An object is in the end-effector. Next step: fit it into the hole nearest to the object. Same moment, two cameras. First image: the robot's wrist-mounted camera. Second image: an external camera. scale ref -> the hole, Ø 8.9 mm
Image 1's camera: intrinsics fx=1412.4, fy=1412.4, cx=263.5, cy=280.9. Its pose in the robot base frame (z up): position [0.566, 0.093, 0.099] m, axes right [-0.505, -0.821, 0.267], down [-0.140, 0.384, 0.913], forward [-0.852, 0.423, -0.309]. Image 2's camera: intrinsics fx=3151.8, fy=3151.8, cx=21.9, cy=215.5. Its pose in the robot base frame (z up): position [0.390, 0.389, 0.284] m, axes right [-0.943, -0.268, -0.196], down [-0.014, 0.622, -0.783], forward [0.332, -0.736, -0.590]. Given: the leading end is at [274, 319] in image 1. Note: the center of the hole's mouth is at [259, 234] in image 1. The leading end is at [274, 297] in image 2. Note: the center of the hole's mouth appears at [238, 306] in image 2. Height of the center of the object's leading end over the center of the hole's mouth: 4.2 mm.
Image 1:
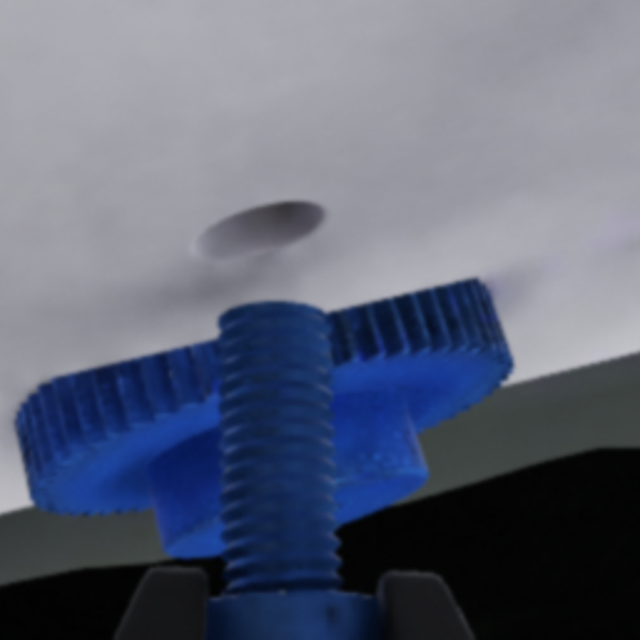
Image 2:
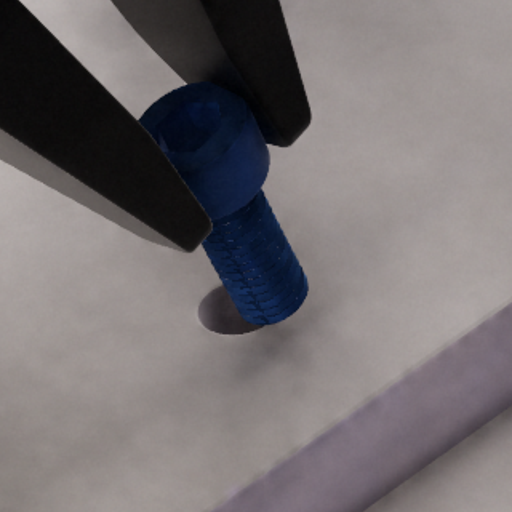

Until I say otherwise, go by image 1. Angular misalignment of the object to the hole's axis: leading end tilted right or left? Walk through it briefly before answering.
Leading end at [274, 319]
20 mm back along its center line: [284, 601]
If it were straight, that would be at [353, 591]
The difference has a component of 69.2 px left
At about 14.8 px/mm, that's 69.2 / 14.8 = 4.7 mm
Its rear end leans asin(4.7 / 20) = 14° that way, so its leading end points right
Answer: right
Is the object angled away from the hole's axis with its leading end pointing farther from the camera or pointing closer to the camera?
farther
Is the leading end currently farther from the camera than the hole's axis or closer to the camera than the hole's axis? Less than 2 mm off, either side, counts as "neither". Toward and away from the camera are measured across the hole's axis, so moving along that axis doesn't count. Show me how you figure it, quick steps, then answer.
Image 1: leading end at [274, 319], hole at [259, 234]
Image 2: leading end at [274, 297], hole at [238, 306]
Let g be the gap along the axis, d the offset away from image 1's camera, and s the offset to the right in image 1
s ≈ -0.7 mm
In image 1 it looks 6.1 mm out along the axis: 0.94 g + 0.34 d = 6.1
In image 2 it looks 0.2 mm out along the axis: 0.78 g - 0.45 d + 0.43 s = 0.2
Solving: g = 4.2 mm, d = 6.2 mm
Answer: farther
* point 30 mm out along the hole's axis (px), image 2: [194, 87]
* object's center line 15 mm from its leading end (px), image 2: [228, 208]
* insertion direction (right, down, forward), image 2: [0.20, 0.78, 0.59]
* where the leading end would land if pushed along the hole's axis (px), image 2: [279, 327]
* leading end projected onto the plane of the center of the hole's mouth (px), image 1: [258, 265]
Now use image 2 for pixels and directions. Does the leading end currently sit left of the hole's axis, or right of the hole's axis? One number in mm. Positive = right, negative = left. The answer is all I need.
3.9
